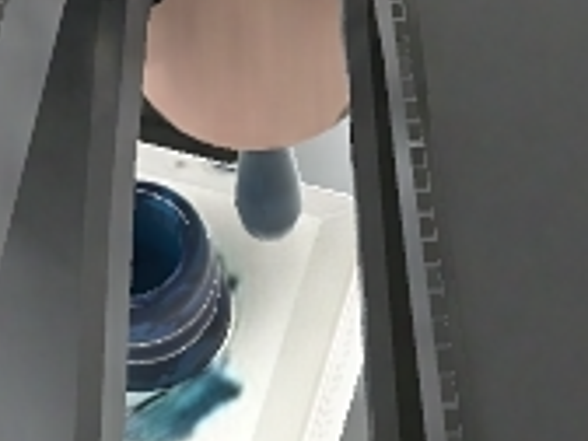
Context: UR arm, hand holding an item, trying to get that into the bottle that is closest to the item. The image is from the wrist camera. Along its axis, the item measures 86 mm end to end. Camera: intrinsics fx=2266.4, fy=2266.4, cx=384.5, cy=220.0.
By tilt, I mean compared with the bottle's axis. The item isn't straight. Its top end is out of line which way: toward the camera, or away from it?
away

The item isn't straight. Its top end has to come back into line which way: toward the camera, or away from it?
toward

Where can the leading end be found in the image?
(270, 220)

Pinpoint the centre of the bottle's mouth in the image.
(129, 245)

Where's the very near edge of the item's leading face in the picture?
(275, 248)

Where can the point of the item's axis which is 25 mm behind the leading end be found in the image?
(257, 41)

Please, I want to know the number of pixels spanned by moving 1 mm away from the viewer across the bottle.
12.5

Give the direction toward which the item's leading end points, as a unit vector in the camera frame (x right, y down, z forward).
[-0.01, 0.44, 0.90]

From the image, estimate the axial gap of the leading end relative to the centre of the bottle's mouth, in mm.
4.1 mm

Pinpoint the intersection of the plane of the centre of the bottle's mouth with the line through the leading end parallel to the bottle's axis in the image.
(272, 243)
